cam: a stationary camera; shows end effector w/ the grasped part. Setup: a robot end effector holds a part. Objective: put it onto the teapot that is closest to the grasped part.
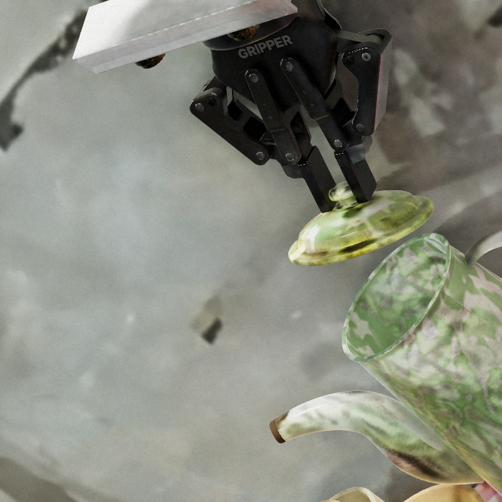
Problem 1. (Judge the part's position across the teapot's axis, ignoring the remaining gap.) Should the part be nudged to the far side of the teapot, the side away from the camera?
No
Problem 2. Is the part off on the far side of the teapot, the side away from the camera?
Yes
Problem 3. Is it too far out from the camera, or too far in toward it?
Too far out from the camera, 18.7 mm.
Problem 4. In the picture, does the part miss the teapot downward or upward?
It misses upward in the picture.
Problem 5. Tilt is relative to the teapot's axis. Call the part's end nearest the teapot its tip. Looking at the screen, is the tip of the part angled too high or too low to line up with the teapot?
Too low
